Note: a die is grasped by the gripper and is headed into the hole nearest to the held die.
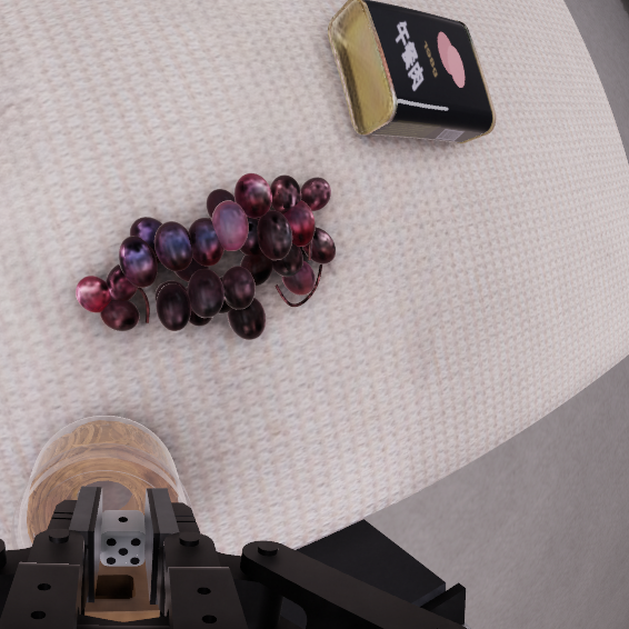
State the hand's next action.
Tilt the die's tail end 10 deg further from the camera, pivoting on its leading end. Turn it 2 deg anticlockwise, as seen from its tail end. Move the die 3.5 mm to the left and 4.4 mm nearer to the camera. Then guide it straight in.
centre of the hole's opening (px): (111, 586)
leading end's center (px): (122, 555)
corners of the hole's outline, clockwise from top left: (88, 575), (132, 574), (136, 598), (88, 599)
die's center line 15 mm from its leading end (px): (123, 520)
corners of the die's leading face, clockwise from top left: (101, 542), (141, 542), (144, 568), (100, 568)
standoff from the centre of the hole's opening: 10.2 mm
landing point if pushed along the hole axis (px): (121, 580)
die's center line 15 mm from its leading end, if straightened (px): (123, 516)
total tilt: 10 deg
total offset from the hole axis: 5.6 mm
